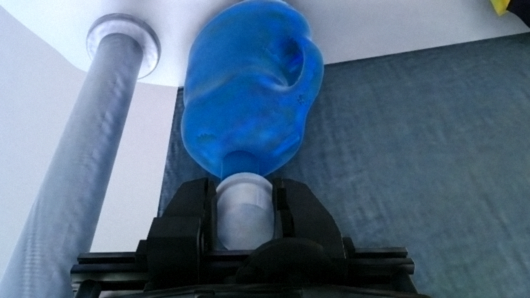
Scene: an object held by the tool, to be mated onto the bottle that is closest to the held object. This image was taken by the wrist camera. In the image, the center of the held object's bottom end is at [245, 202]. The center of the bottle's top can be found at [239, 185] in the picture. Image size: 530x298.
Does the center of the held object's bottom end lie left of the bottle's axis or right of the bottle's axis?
right

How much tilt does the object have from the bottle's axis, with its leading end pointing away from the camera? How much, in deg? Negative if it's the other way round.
25

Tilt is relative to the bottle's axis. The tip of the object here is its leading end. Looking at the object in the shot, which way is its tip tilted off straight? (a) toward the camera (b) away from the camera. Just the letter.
b

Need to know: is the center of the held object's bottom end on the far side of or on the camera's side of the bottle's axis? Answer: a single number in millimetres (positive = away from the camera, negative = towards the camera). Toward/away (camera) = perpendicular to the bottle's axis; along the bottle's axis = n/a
2

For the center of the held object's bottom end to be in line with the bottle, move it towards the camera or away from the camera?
towards

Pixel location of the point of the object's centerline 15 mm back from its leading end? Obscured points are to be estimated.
[245, 219]

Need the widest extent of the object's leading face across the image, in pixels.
65

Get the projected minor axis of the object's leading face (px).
60

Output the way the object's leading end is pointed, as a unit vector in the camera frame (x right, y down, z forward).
[-0.03, -0.30, 0.95]

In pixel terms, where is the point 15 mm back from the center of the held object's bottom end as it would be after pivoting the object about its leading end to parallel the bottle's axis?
[245, 233]

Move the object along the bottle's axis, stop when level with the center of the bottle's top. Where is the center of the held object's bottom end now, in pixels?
[245, 187]
